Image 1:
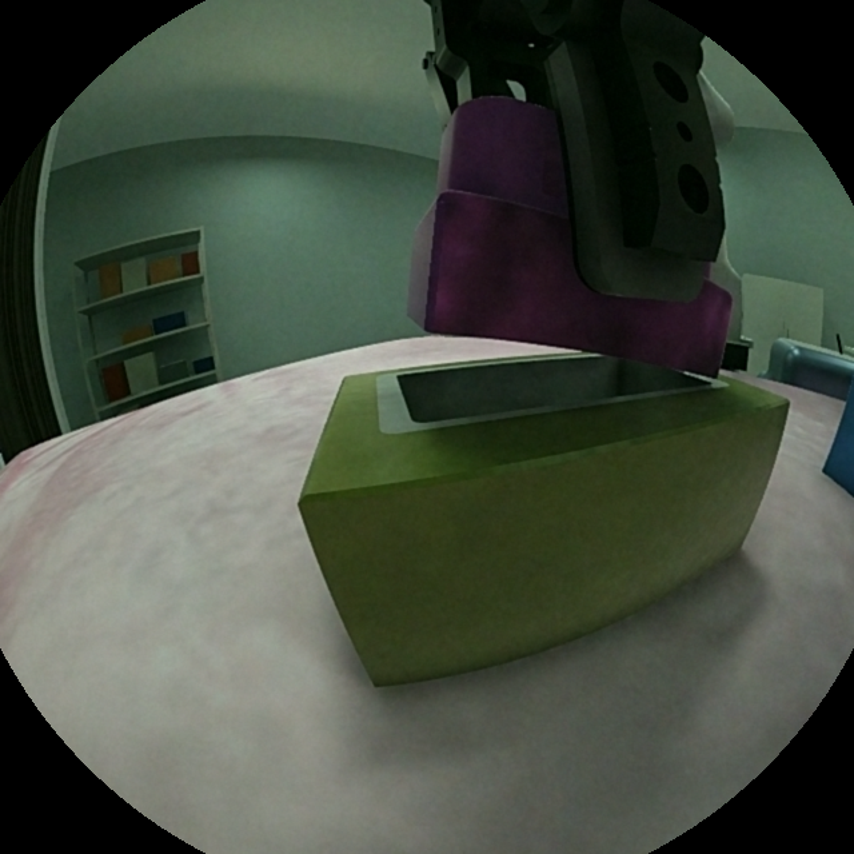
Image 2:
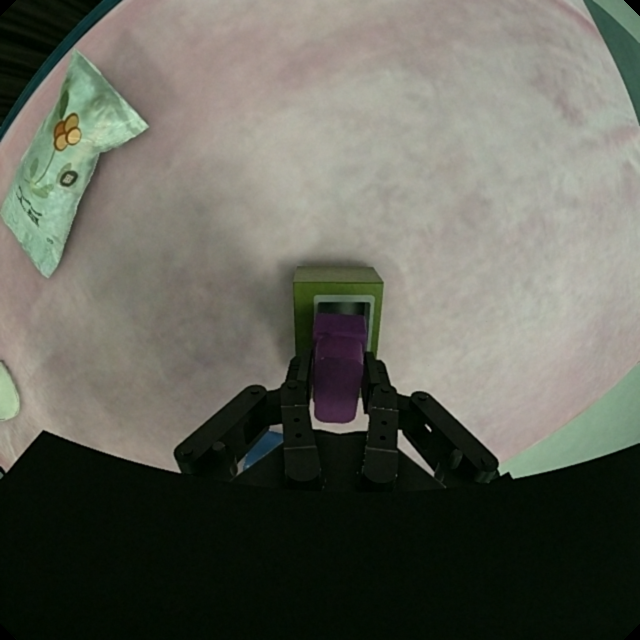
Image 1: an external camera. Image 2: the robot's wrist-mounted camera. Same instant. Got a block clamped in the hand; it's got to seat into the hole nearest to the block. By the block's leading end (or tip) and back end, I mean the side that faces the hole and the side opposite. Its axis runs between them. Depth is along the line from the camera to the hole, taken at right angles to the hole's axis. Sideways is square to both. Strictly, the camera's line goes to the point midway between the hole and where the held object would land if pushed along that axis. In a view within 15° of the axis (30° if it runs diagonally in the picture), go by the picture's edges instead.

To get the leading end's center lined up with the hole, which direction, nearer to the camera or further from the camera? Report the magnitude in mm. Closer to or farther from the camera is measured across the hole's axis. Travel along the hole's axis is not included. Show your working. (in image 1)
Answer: Image 1: leading end at (573, 340), hole at (560, 375)
Image 2: leading end at (337, 353), hole at (342, 346)
Let g be the gap along the axis, d the offset away from image 1's camera, and s the offset to the right in image 1
s ≈ 2.6 mm
In image 1 it looks 6.9 mm out along the axis: 0.98 g + 0.22 d = 6.9
In image 2 it looks -4.0 mm across the axis (right is positive): 0.74 d - 0.68 s = -4.0
Solving: g = 7.7 mm, d = -3.0 mm
Answer: 3.0 mm further
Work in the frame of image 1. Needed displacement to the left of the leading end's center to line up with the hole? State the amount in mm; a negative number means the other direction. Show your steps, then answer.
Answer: Leading end at (573, 340), hole at (560, 375)
Gap along the axis ≈ 7.7 mm
Pushed straight in, it lands at (572, 379)
Its miss has a component of 12.5 px to the right
Scale that way ≈ 4.74 px/mm
Offset = 12.5 / 4.74 = 2.6 mm
Answer: 2.6
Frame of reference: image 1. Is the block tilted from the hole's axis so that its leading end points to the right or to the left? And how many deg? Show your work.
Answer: Leading end at (573, 340)
10 mm back along its center line: (581, 290)
If it were straight, that would be at (572, 289)
The difference has a component of 9.0 px to the right
At about 5.07 px/mm, that's 9.0 / 5.07 = 1.8 mm
Its back end leans asin(1.8 / 10) = 10° that way, so its leading end points to the left
Answer: 10 deg left
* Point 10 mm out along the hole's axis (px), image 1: (560, 327)
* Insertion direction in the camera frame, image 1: [0.09, 0.93, 0.36]
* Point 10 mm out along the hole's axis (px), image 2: (343, 354)
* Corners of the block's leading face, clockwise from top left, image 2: (314, 312), (365, 315), (355, 385), (314, 384)
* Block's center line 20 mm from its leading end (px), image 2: (337, 373)
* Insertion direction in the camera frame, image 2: [-0.01, -0.41, 0.91]
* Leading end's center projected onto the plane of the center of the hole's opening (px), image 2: (336, 347)
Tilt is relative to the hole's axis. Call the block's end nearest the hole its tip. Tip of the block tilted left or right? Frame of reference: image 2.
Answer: Right
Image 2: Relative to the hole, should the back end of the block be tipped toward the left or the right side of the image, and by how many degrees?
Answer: Toward the right side, 5 degrees
